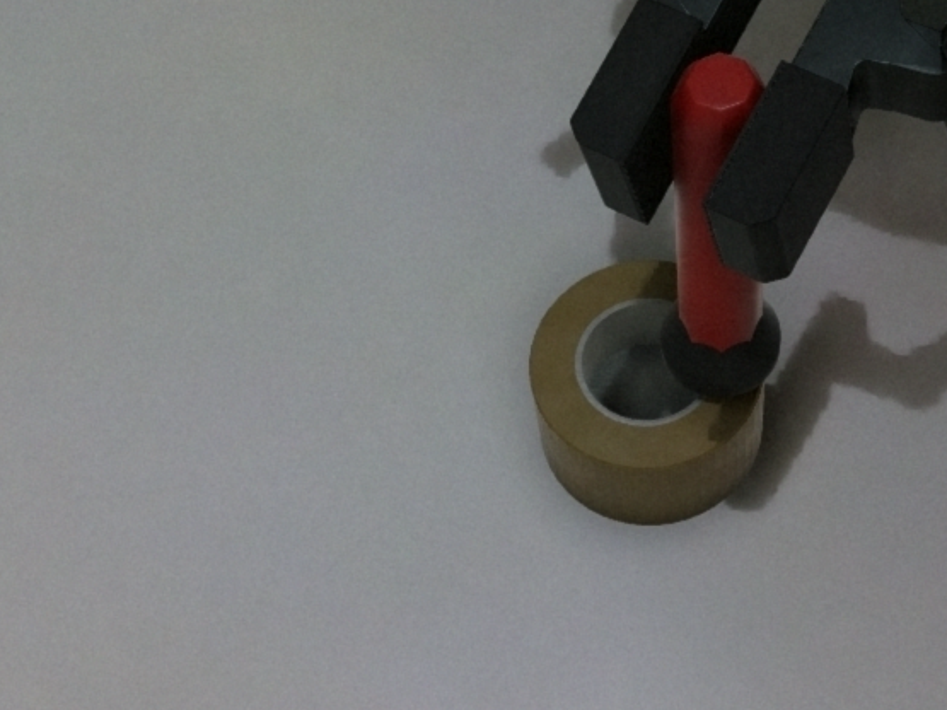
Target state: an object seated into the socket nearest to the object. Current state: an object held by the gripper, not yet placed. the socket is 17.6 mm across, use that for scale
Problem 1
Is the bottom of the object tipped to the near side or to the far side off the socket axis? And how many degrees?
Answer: 0.8° to the near side
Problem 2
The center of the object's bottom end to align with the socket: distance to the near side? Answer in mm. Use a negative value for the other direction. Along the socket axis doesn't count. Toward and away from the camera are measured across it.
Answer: 1.2
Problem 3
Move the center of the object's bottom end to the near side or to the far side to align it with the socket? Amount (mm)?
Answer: 1.2 mm to the near side
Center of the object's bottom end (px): (720, 345)
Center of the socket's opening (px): (646, 361)
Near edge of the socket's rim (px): (647, 420)
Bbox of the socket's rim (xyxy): [581, 303, 711, 420]
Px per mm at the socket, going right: 7.4
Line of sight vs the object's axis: 28.1°
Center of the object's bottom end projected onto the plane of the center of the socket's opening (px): (720, 350)
